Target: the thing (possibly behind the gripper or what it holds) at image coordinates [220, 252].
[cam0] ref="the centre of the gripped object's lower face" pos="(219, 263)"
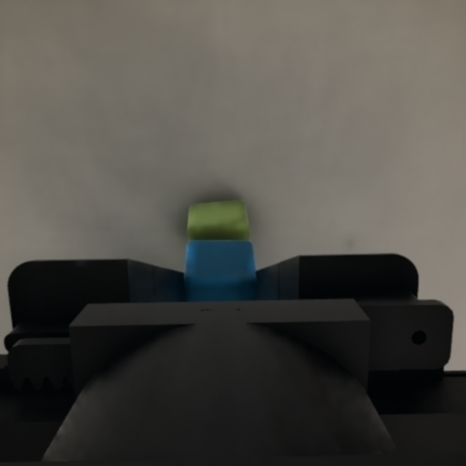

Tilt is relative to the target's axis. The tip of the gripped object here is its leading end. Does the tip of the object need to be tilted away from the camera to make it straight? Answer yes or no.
yes

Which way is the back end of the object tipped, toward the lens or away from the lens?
Away from the lens

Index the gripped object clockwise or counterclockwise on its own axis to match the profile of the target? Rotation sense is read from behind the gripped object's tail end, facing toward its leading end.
Counterclockwise

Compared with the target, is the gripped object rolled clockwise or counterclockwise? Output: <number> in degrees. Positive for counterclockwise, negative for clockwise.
-6

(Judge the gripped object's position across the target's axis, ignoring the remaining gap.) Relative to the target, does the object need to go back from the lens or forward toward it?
Back from the lens, 1.7 mm.

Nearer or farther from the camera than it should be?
nearer

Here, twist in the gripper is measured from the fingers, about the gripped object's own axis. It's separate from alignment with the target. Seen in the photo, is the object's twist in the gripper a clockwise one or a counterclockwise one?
It's a clockwise twist.

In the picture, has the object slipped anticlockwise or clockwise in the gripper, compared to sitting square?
clockwise

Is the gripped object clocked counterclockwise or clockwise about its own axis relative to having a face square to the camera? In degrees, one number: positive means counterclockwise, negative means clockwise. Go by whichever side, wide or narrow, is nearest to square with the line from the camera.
-1
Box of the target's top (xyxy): [187, 225, 250, 278]
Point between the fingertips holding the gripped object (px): (226, 283)
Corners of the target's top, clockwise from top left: (187, 230), (247, 225), (250, 273), (194, 278)
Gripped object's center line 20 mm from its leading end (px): (220, 295)
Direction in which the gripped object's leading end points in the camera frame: [-0.03, -0.56, 0.83]
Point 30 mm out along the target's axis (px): (222, 294)
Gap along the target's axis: 11.0 mm
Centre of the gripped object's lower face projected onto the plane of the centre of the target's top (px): (219, 249)
